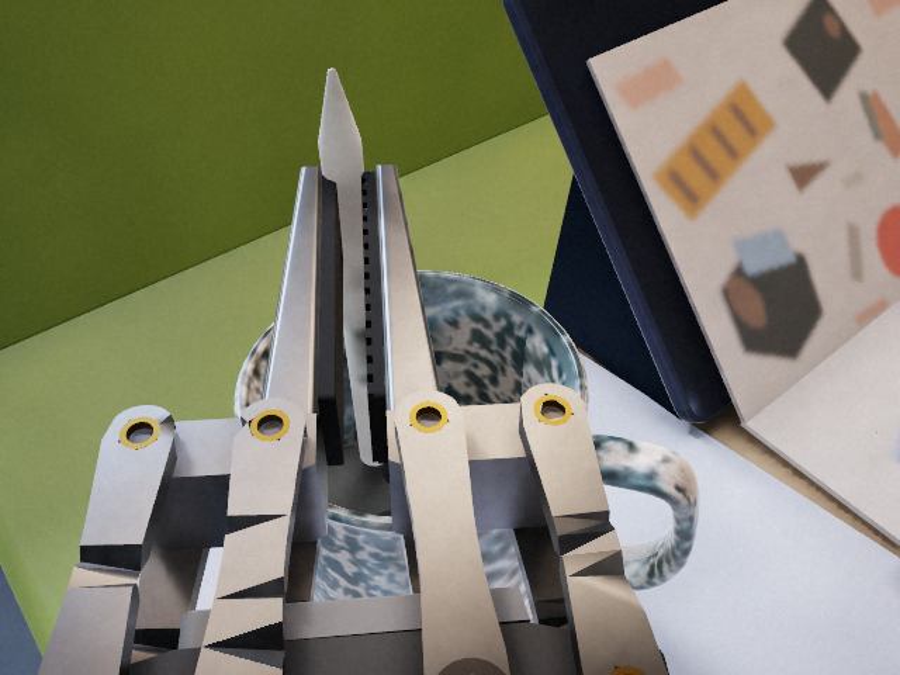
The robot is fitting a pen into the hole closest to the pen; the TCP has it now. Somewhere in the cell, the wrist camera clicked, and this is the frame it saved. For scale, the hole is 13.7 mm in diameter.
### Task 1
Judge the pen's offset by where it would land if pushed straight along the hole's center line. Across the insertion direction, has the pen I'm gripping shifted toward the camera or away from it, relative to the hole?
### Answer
It has shifted away from the camera.

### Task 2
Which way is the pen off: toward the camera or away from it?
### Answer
Away from the camera, 4.4 mm.

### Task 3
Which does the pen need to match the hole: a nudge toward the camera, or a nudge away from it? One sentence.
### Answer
It needs a nudge toward the camera.

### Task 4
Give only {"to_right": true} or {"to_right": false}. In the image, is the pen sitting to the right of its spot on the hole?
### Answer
{"to_right": false}

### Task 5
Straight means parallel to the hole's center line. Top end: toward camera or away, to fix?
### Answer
away

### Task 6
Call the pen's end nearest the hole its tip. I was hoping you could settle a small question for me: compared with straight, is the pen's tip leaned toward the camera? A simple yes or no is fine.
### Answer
No

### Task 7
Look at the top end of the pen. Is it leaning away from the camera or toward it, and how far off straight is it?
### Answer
Toward the camera, 4 degrees
